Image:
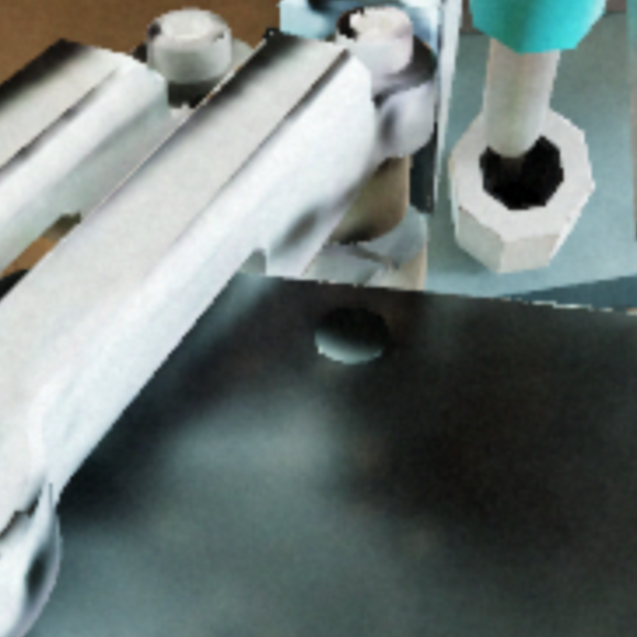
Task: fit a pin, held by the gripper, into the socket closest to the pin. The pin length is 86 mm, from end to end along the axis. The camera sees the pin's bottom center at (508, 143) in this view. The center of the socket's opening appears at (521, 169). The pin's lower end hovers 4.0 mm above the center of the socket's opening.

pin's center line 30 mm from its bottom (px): (525, 42)
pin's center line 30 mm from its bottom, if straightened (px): (517, 89)
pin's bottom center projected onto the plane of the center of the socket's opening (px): (507, 149)

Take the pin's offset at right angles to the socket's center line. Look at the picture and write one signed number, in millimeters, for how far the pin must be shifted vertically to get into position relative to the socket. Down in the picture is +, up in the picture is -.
+3 mm

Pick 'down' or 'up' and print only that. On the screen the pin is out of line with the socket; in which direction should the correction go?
down

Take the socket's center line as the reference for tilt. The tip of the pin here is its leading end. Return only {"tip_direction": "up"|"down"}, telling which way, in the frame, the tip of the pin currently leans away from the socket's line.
{"tip_direction": "down"}

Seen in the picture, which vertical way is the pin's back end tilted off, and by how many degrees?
Up, 14°
